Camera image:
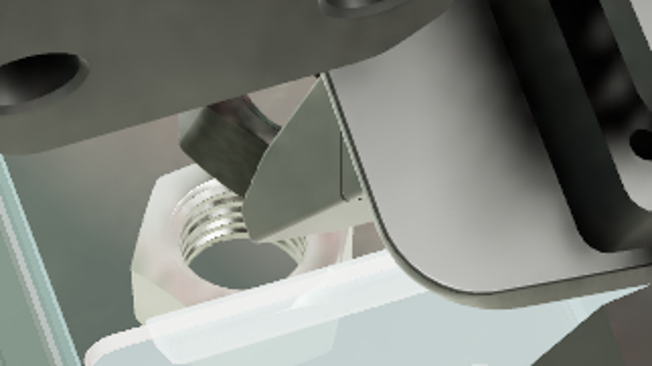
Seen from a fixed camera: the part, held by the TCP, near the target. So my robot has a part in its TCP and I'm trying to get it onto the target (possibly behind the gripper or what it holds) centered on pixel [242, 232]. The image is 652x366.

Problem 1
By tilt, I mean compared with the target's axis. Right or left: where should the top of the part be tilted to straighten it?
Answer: left

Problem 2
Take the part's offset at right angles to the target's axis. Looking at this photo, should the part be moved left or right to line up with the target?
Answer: It should be moved left.

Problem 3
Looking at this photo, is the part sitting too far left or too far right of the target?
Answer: It's sitting too far right.

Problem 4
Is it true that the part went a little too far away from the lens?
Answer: Yes

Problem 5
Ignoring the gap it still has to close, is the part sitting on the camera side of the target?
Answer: No

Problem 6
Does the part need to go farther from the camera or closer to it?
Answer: Closer to the camera, by 2 mm.

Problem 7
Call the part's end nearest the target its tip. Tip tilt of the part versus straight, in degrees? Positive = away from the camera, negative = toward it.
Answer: +11°

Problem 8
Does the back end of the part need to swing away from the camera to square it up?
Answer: Yes

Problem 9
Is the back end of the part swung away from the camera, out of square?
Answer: No
